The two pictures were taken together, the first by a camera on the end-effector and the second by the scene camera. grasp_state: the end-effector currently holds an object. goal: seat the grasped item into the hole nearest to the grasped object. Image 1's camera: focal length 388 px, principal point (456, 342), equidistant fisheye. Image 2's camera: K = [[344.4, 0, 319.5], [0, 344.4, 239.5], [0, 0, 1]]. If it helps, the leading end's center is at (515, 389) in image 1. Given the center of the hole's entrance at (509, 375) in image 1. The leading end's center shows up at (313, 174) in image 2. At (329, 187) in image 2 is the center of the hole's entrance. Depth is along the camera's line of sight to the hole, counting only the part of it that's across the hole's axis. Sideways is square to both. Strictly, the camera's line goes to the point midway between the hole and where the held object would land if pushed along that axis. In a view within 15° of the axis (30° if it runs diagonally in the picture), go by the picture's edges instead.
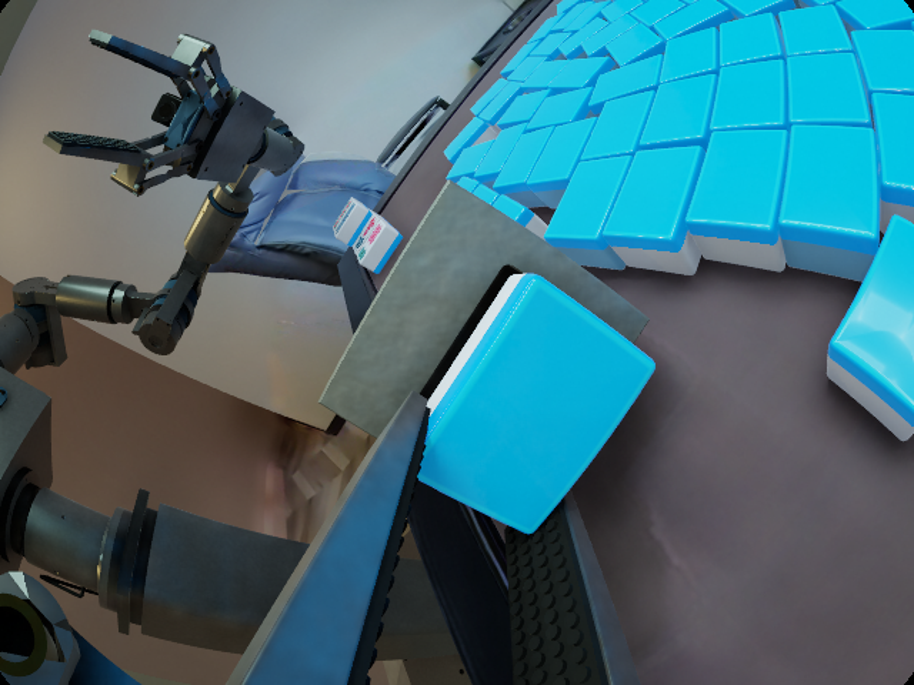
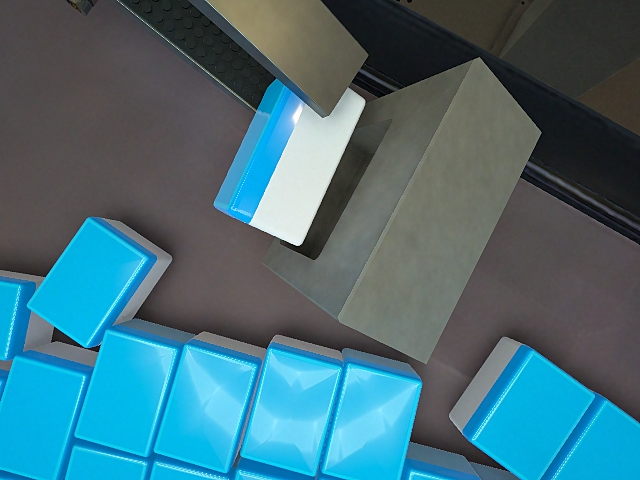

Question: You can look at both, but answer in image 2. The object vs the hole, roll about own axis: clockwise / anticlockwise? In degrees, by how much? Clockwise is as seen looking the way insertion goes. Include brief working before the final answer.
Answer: Across its leading end, its midline runs from (283, 240) to (342, 110)
Matched to the hole, that would run from (283, 240) to (342, 110)
So it's rolled about 0°
Answer: 0°

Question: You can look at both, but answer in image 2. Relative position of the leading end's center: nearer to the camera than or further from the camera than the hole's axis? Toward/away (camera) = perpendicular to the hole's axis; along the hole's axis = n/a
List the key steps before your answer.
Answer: Image 2: leading end at (313, 174), hole at (329, 187)
Image 1: leading end at (515, 389), hole at (509, 375)
Let g be the gap along the axis, d the offset away from image 2's camera, and s the offset downward in image 2
s ≈ -0.4 mm
In image 2 it looks 7.5 mm out along the axis: 0.93 g + 0.38 d = 7.5
In image 1 it looks 4.0 mm out along the axis: 0.32 g + 0.87 d - 0.38 s = 4.0
Solving: g = 7.4 mm, d = 1.7 mm
Answer: Further
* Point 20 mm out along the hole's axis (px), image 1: (518, 401)
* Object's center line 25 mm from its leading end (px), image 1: (536, 422)
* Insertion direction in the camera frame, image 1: [0.03, -0.22, 0.97]
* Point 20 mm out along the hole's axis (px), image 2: (284, 156)
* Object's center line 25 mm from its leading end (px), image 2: (250, 139)
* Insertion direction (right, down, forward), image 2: [0.77, 0.47, 0.43]
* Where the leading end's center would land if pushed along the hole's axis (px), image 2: (328, 185)
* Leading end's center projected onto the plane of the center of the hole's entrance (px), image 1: (512, 380)
